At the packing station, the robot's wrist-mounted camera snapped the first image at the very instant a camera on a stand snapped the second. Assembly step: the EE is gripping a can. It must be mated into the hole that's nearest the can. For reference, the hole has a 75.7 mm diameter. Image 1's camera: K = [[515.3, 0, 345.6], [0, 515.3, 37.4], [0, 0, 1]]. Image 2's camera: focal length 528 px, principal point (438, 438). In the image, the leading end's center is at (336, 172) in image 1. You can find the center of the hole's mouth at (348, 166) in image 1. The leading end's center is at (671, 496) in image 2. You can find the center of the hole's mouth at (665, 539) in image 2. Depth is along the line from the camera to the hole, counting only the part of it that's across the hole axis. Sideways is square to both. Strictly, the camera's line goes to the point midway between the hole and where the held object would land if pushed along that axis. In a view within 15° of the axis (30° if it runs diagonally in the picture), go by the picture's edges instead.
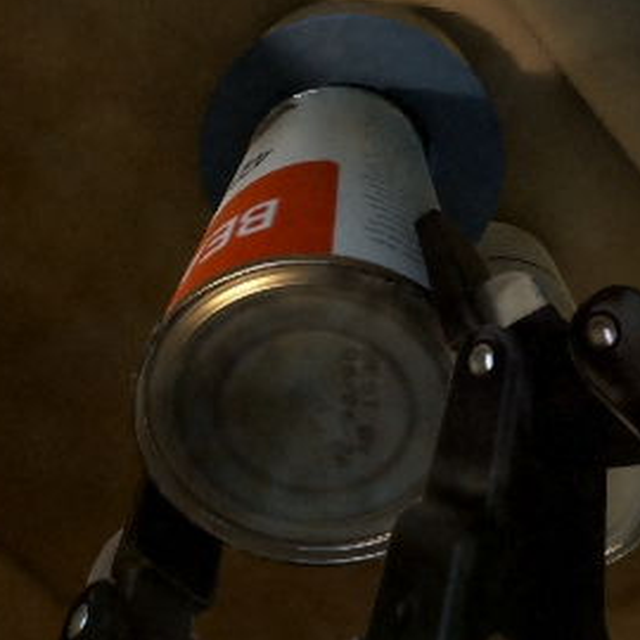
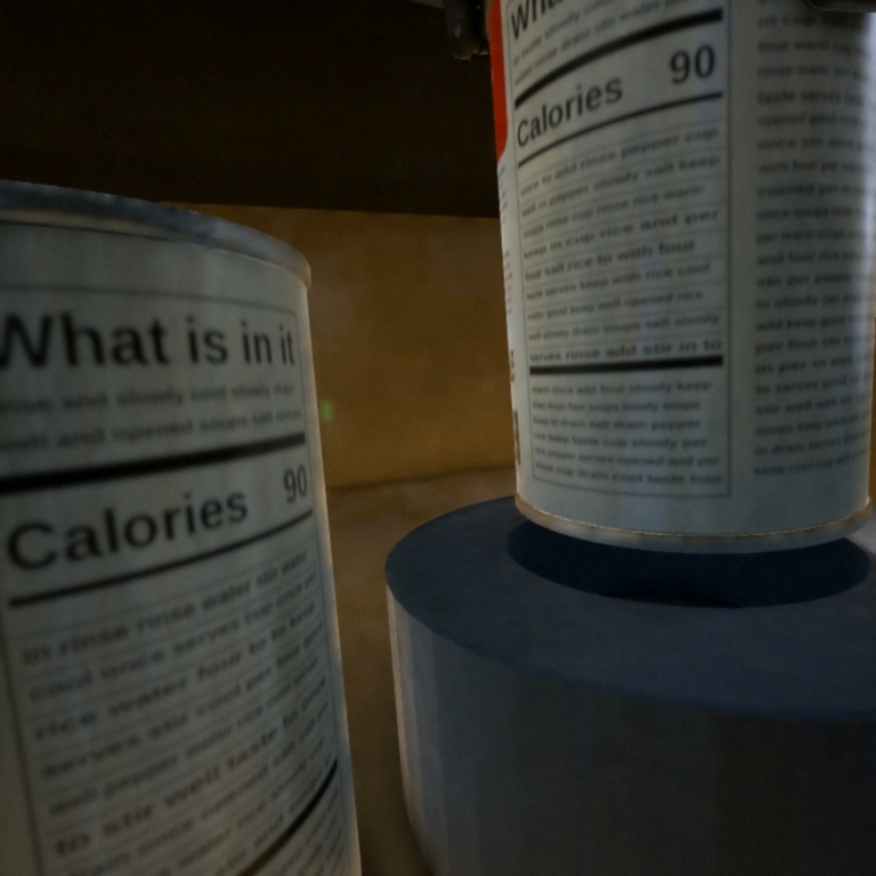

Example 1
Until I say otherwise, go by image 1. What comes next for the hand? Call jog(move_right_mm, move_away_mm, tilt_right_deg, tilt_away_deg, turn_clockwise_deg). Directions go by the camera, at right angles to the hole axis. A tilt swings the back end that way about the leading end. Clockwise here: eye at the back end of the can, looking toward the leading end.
jog(4.5, 1.2, -3, 1, 0)
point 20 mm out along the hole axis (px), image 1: (344, 189)
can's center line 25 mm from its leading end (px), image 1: (333, 203)
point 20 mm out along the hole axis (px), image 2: (663, 456)
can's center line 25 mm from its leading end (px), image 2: (669, 393)
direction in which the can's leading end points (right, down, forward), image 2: [0.08, 0.99, 0.15]
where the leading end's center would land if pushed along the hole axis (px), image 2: (672, 534)
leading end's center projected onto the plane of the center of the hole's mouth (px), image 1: (338, 161)
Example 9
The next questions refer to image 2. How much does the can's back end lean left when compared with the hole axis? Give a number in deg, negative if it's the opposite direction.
0
